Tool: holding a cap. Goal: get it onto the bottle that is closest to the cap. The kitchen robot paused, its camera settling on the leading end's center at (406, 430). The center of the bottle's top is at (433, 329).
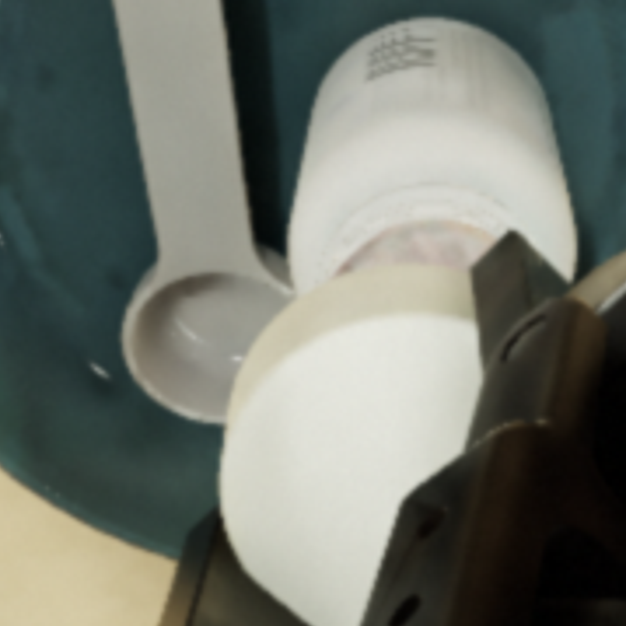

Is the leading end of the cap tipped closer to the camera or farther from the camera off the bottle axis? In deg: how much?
7° farther
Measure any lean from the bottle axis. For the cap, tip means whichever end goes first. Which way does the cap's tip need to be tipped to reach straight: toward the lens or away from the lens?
Toward the lens, by 7°.
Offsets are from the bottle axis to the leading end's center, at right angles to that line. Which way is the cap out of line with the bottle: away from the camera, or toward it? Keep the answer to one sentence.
It is out of line toward the camera.
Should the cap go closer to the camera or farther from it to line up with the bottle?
Farther
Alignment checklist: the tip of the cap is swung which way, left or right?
left
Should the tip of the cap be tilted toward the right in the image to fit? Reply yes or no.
yes
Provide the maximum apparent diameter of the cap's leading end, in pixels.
353
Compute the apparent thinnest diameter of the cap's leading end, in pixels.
317
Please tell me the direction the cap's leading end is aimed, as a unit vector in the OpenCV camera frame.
[-0.08, -0.41, 0.91]
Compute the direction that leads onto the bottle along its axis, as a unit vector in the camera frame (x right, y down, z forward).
[-0.03, -0.52, 0.85]
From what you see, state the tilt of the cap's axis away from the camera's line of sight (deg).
25
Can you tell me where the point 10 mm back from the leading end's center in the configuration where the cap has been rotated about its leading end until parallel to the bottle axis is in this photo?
(405, 475)
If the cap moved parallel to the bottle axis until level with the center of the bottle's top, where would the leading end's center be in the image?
(409, 259)
